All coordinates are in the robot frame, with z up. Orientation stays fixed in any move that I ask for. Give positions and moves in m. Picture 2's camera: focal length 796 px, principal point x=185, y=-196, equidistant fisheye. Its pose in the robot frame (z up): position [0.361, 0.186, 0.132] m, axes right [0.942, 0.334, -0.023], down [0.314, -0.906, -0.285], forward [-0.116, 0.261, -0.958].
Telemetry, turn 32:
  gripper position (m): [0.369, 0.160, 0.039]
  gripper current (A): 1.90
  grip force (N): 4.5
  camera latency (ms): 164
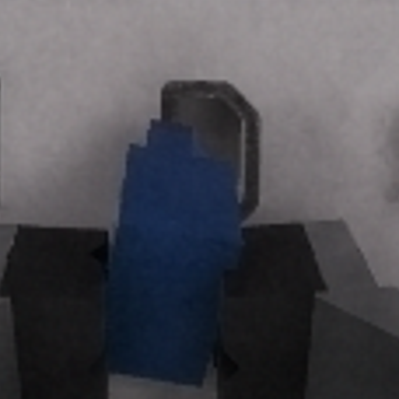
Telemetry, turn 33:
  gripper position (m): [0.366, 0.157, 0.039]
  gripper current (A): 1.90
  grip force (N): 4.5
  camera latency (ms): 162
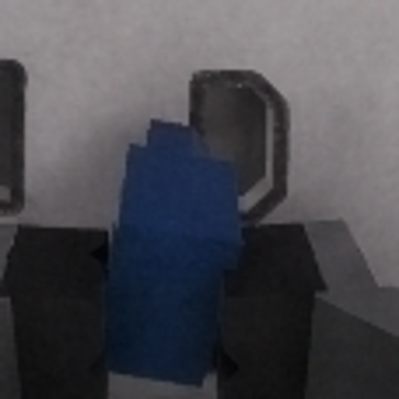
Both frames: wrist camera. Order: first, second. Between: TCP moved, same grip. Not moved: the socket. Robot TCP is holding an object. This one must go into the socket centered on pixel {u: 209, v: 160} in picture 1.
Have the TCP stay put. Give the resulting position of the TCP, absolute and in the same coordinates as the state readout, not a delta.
[0.366, 0.157, 0.039]
